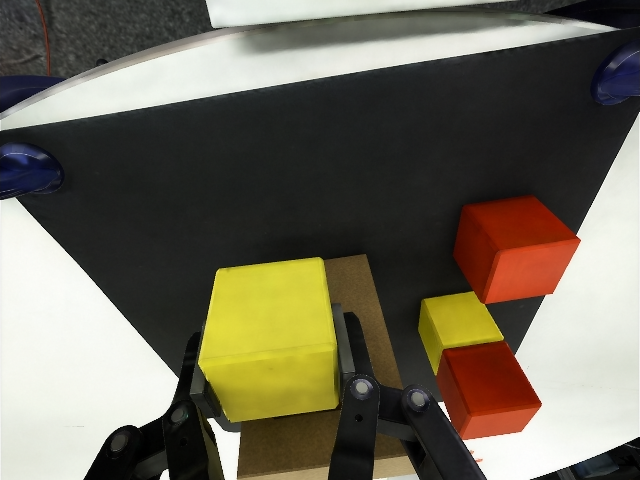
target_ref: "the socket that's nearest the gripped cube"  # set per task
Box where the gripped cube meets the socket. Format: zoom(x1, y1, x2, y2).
zoom(150, 200, 430, 480)
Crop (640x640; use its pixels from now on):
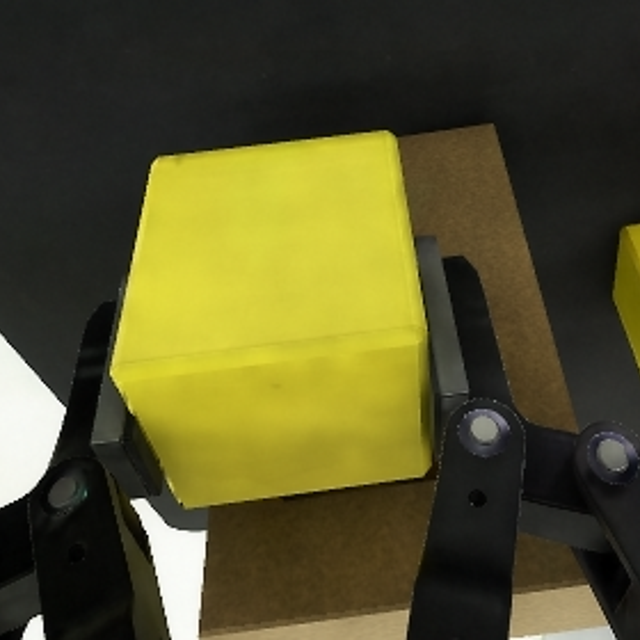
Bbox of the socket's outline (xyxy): [255, 275, 490, 505]
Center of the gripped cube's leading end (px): (304, 378)
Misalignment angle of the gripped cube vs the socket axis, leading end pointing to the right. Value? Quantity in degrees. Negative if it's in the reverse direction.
-3.9
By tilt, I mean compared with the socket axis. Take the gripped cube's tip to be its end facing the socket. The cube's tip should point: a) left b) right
b
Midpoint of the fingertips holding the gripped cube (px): (287, 263)
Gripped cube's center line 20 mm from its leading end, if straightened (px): (285, 330)
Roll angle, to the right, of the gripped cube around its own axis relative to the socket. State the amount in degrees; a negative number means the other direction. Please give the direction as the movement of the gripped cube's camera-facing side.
1.1
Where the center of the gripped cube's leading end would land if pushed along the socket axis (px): (322, 426)
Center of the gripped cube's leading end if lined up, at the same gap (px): (351, 328)
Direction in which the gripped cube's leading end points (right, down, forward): [0.06, 0.77, 0.63]
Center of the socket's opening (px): (365, 378)
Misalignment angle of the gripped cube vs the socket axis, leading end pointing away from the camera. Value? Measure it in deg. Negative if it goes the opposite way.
-0.9
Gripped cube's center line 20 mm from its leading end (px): (291, 326)
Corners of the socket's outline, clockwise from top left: (264, 302), (454, 275), (490, 473), (255, 505)
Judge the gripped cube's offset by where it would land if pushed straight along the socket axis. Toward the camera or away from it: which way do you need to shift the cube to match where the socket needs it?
Away
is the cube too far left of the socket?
yes
